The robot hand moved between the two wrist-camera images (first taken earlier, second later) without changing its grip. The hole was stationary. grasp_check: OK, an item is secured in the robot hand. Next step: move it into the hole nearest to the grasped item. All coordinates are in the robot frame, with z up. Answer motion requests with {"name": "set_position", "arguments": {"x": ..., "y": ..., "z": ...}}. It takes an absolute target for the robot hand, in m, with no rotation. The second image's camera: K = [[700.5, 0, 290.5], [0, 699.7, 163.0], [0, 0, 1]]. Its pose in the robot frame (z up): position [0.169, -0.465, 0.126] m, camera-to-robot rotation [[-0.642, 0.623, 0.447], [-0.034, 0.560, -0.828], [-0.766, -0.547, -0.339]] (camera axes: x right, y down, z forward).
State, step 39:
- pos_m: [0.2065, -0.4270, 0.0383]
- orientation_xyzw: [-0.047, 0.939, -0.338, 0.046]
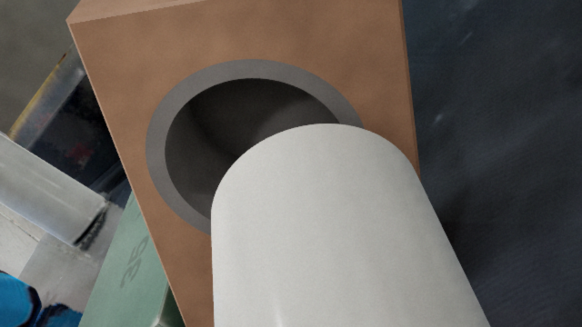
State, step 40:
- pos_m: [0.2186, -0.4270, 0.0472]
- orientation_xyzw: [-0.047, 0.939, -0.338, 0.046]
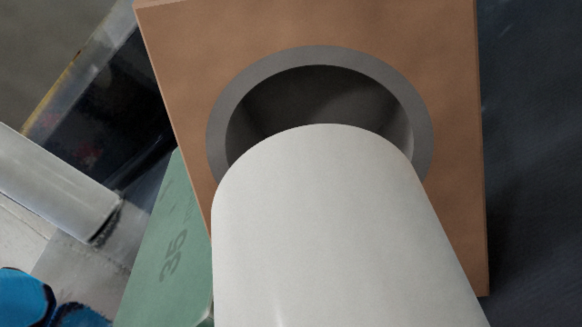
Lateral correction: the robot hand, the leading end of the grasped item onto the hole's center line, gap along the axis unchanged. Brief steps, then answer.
Now at [0.2186, -0.4270, 0.0472]
Move by [0.0003, 0.0000, -0.0007]
x: 0.2186 + 0.0003 = 0.2189
y: -0.4270 + 0.0000 = -0.4270
z: 0.0472 - 0.0007 = 0.0465
Final answer: {"name": "set_position", "arguments": {"x": 0.2189, "y": -0.4270, "z": 0.0465}}
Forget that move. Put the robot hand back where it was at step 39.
{"name": "set_position", "arguments": {"x": 0.2065, "y": -0.4270, "z": 0.0383}}
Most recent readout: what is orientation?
[-0.047, 0.939, -0.338, 0.046]
